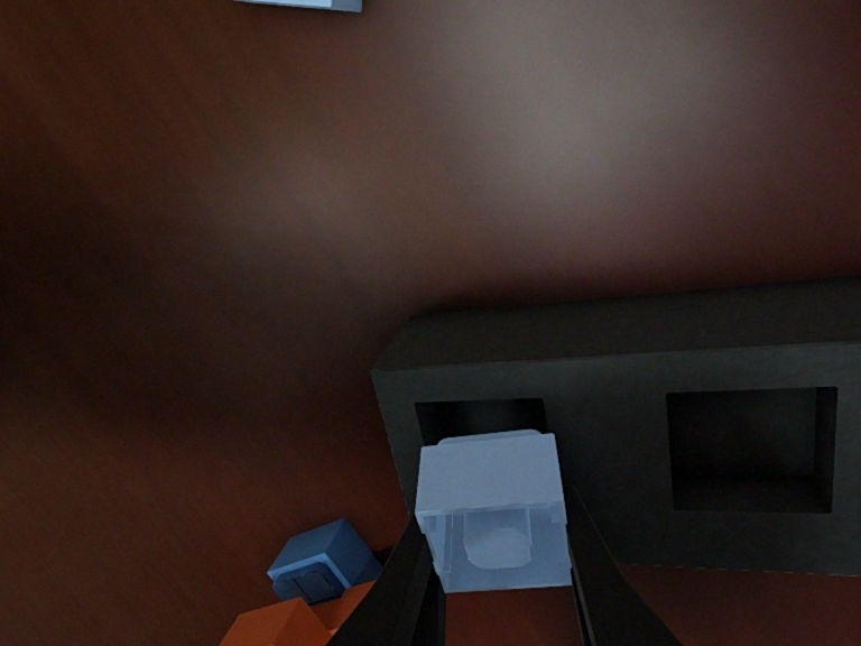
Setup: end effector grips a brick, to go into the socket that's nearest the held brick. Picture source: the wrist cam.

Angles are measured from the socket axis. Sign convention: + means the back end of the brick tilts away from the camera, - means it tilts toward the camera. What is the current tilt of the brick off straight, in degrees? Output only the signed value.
+8

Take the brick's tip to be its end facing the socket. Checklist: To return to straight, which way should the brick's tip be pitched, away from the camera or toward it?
The tip should be pitched 8° away from the camera.

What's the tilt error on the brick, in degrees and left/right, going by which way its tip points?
14° left

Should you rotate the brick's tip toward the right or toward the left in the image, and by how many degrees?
Toward the right, 14°

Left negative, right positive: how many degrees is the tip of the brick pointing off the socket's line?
-14°

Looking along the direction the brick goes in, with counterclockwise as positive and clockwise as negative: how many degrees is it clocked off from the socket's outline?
-2°

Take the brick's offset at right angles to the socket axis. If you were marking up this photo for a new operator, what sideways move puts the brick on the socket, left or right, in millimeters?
Left, 3.1 mm

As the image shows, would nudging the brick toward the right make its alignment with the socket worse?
Yes
